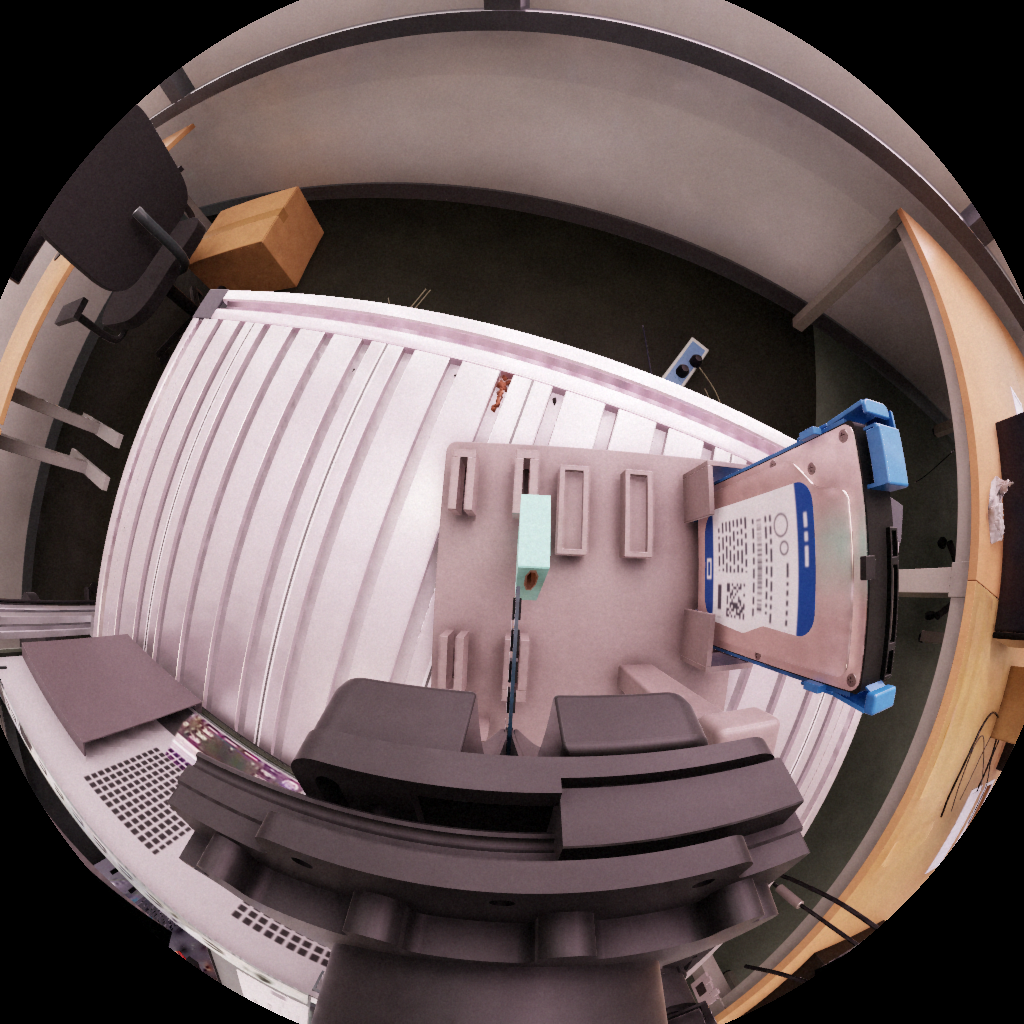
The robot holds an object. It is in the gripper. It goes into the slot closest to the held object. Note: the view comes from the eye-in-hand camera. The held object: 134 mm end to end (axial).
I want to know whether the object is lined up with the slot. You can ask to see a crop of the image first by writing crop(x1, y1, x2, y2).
crop(360, 520, 690, 850)
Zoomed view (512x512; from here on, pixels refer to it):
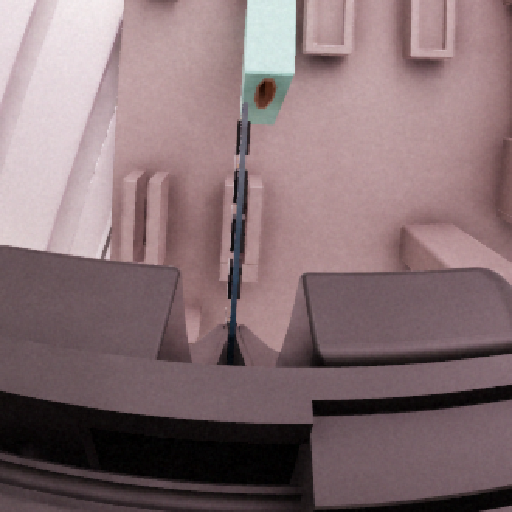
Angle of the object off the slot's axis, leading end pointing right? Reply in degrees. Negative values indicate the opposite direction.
0
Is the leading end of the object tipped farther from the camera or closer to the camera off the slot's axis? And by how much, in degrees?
8 degrees closer
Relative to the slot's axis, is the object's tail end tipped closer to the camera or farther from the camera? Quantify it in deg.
8 degrees farther
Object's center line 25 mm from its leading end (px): [239, 196]
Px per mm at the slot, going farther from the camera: 0.8
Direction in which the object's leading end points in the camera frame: [0.06, -0.97, 0.26]
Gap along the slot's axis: 3.2 mm
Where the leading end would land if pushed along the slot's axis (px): [245, 94]
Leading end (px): [244, 106]
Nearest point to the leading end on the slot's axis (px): [264, 106]
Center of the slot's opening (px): [264, 95]
